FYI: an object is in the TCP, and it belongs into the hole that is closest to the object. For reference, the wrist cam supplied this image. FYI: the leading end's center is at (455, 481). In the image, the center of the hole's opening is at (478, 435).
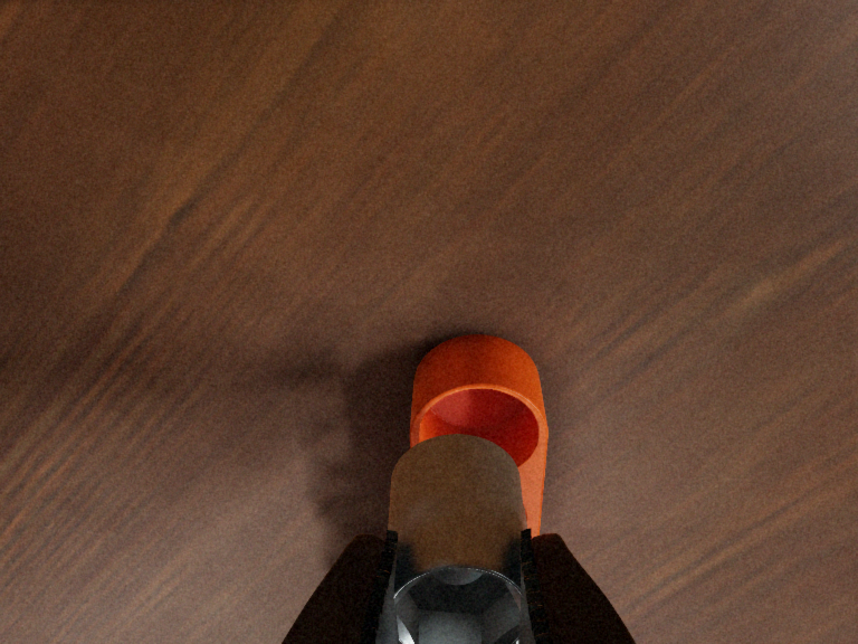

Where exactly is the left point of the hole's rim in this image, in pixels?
(419, 436)

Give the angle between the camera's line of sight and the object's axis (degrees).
42°

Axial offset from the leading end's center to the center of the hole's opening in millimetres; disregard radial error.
11.5 mm

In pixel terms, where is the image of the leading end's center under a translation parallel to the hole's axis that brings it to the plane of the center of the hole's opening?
(454, 419)

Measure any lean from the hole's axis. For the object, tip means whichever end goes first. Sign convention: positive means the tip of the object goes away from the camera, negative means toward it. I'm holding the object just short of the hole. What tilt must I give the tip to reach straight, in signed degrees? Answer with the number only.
-3

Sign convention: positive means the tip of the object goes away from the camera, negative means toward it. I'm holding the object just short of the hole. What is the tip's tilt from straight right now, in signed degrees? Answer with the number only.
3

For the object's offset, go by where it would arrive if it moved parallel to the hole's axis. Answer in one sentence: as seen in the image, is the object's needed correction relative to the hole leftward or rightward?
Its needed correction is rightward.

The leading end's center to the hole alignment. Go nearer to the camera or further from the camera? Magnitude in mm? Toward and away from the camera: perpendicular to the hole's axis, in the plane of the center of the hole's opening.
Further, 3.0 mm

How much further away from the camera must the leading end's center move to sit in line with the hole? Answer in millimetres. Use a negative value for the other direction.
3.0
